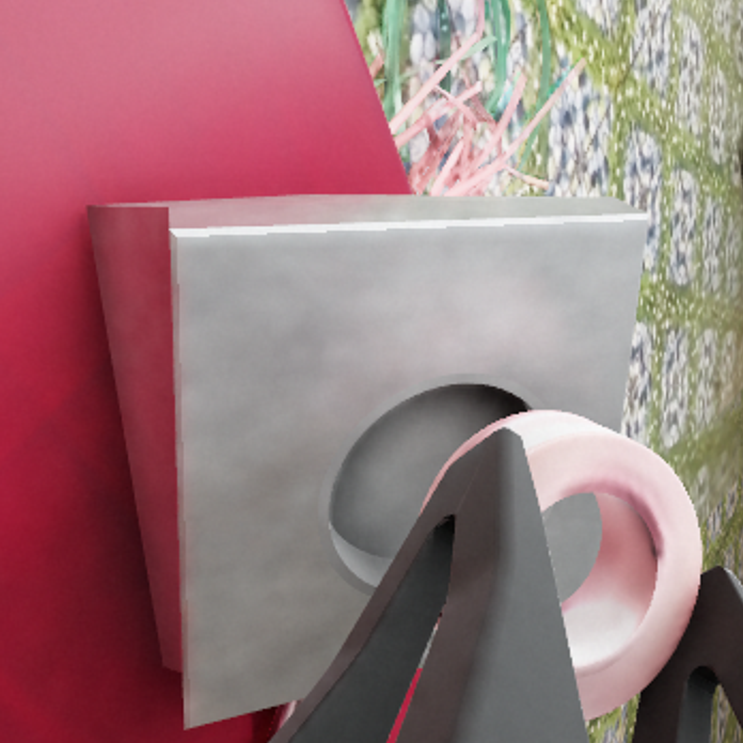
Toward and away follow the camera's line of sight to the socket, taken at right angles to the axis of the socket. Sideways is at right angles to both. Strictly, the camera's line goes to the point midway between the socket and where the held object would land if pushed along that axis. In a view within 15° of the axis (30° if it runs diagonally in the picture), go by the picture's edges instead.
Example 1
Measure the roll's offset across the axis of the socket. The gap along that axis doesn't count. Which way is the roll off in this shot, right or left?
It's off to the right.
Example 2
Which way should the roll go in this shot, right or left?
It should go left.
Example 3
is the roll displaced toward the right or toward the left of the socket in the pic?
toward the right
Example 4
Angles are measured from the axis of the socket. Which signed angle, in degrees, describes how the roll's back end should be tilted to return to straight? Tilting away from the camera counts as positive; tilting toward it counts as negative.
+15°
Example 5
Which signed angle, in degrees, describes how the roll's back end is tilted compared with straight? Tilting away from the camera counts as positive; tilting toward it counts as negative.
-15°
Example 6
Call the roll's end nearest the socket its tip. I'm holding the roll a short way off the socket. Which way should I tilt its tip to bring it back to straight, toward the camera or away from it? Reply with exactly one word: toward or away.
toward
